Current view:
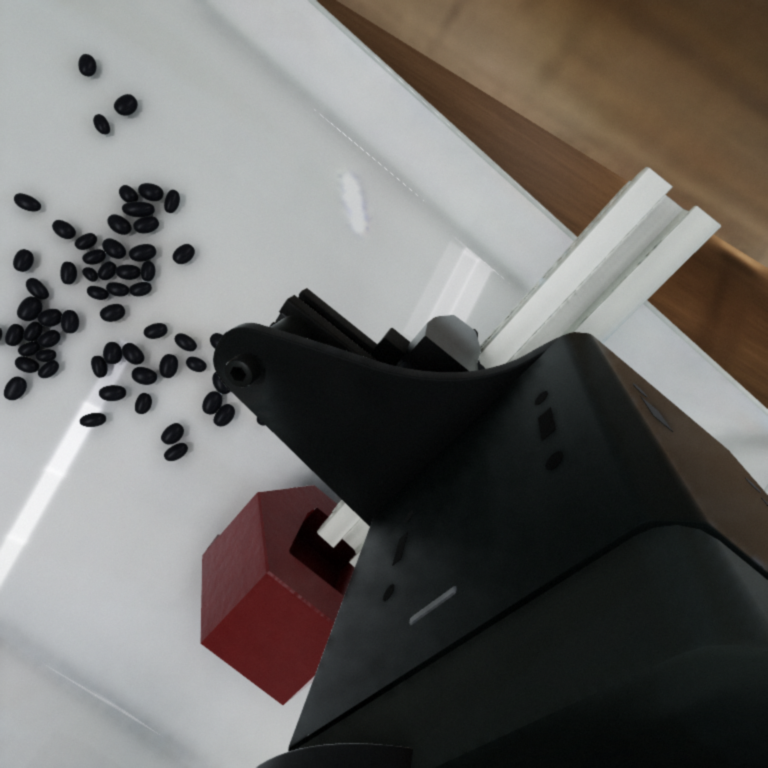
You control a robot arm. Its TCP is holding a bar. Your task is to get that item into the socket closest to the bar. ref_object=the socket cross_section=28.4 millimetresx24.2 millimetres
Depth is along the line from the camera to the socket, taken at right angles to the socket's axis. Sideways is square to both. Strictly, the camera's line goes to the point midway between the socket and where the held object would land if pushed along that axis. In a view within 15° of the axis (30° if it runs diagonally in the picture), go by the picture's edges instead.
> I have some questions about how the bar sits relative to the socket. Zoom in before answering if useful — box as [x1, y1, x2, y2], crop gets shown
[240, 440, 440, 640]
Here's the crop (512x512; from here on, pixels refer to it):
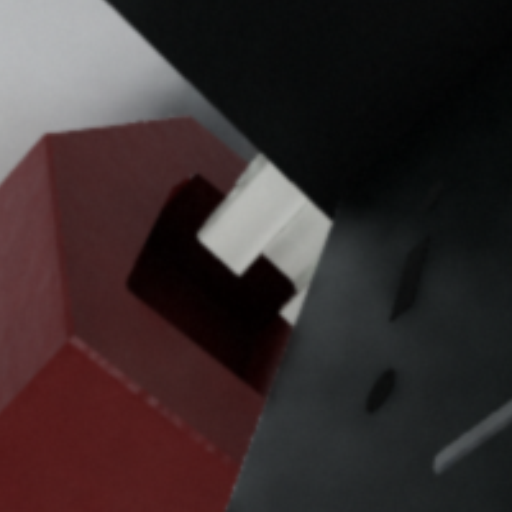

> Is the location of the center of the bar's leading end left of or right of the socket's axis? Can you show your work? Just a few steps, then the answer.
Leading end at [292, 245], socket at [232, 278]
Gap along the axis ≈ 7.9 mm
Pushed straight in, it lands at [252, 286]
Its miss has a component of 20.3 px right
Scale that way ≈ 8.12 px/mm
Offset = 20.3 / 8.12 = 2.5 mm
So: right

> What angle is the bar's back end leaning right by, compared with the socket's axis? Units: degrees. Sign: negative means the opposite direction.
-1

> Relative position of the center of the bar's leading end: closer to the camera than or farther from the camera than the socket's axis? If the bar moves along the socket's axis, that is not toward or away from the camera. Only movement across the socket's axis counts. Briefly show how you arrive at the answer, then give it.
Leading end at [292, 245], socket at [232, 278]
Gap along the axis ≈ 7.9 mm
Pushed straight in, it lands at [252, 286]
Its miss has a component of 10.1 px farther from the camera
Scale that way ≈ 4.48 px/mm
Offset = 10.1 / 4.48 = 2.3 mm
So: farther

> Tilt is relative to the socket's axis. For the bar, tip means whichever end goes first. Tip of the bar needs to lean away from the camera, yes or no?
No

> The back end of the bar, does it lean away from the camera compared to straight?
No

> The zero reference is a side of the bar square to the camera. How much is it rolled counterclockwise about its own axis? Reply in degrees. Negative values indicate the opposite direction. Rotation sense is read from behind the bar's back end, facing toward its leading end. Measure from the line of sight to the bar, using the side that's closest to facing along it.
7

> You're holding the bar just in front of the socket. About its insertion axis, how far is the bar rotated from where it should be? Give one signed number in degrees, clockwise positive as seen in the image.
+8°

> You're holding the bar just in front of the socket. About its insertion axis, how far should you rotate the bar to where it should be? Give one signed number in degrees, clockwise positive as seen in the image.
-8°

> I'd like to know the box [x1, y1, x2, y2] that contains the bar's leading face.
[190, 145, 379, 364]

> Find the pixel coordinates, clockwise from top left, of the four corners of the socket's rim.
[184, 162], [320, 272], [288, 417], [123, 286]

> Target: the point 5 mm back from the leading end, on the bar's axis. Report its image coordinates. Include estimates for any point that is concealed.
[316, 220]

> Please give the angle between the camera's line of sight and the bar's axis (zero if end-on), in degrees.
55

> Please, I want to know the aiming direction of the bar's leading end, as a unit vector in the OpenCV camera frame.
[-0.61, 0.73, 0.31]

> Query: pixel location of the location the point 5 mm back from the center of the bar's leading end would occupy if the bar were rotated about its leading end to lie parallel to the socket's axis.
[317, 219]
